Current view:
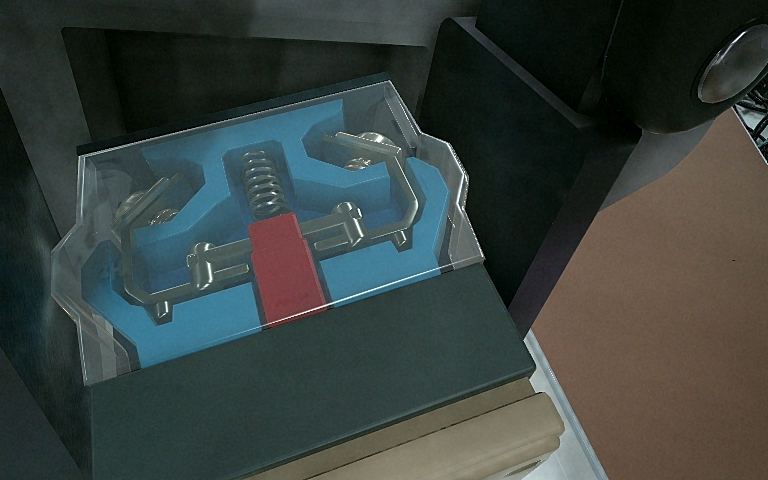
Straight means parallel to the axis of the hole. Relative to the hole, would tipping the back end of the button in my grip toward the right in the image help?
No
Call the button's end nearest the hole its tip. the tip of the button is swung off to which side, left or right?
left
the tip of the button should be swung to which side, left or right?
right
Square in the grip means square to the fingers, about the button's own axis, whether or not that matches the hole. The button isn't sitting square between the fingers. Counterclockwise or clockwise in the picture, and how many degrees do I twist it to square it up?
Clockwise, 13.2°
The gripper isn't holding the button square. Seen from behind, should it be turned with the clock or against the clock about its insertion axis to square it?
It should be turned with the clock.
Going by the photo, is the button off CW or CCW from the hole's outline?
It's off 12.8° CCW.
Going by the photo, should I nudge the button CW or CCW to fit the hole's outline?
Nudge it 12.8° CW.
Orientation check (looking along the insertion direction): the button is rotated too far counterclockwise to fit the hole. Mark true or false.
True
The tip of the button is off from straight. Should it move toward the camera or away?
away
